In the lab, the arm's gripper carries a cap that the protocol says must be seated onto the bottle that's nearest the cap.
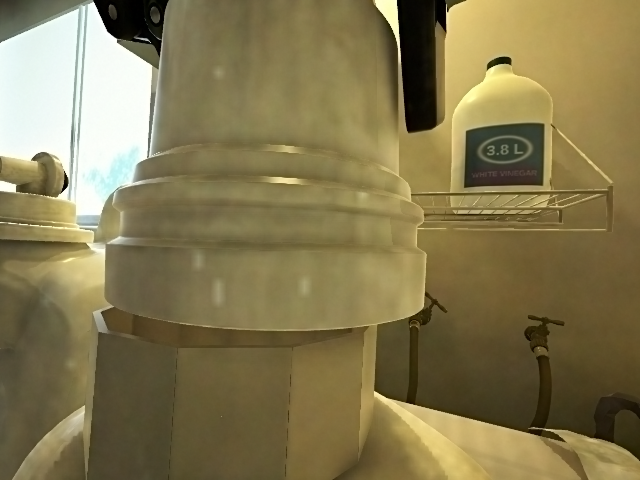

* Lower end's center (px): (273, 294)
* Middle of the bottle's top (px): (249, 306)
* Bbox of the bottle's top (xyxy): [95, 289, 374, 346]
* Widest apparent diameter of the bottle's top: 280 px
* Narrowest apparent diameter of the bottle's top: 57 px
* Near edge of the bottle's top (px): (238, 347)
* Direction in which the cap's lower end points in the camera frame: [-0.05, 1.00, -0.03]
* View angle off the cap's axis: 81°
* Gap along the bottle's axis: 0.31 cm
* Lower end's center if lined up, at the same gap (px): (250, 294)
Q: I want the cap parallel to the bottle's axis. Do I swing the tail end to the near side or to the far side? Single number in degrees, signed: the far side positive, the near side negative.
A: 1
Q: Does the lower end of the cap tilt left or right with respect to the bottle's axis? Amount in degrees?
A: 0°
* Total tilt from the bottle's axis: 1°
